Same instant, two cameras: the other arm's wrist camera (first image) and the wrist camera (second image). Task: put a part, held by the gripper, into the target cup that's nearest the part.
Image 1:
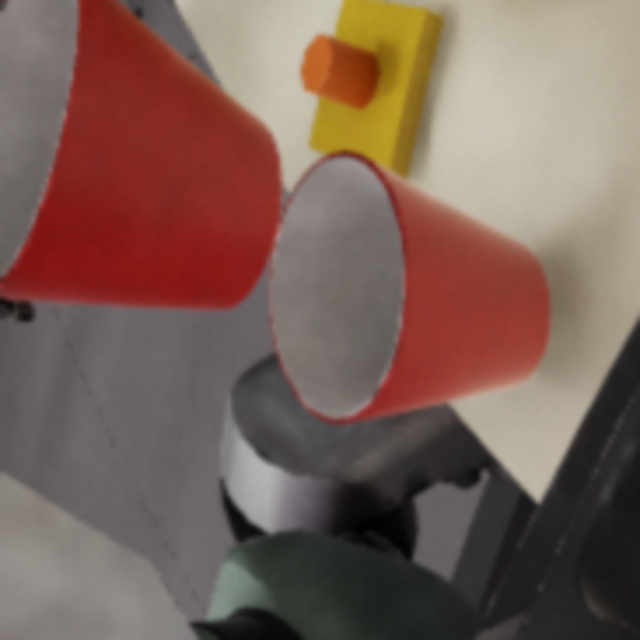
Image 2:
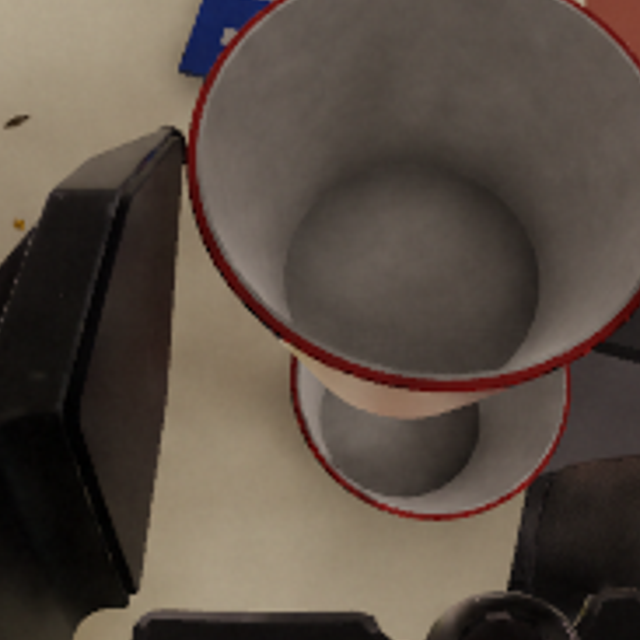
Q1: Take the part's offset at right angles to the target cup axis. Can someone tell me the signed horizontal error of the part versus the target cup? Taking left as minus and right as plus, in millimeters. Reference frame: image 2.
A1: -11 mm
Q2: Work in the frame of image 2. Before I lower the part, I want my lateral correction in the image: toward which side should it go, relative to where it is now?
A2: The right.
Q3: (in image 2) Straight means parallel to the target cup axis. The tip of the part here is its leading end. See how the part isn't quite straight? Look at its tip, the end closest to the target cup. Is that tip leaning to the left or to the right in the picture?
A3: Right
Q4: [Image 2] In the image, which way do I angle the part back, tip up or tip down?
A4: Tip up
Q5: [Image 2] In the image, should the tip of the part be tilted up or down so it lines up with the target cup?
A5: up
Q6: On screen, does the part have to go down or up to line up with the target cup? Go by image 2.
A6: Down
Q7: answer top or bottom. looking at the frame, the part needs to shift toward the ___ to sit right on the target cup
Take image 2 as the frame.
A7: bottom
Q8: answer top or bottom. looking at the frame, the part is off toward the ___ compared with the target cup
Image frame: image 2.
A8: top
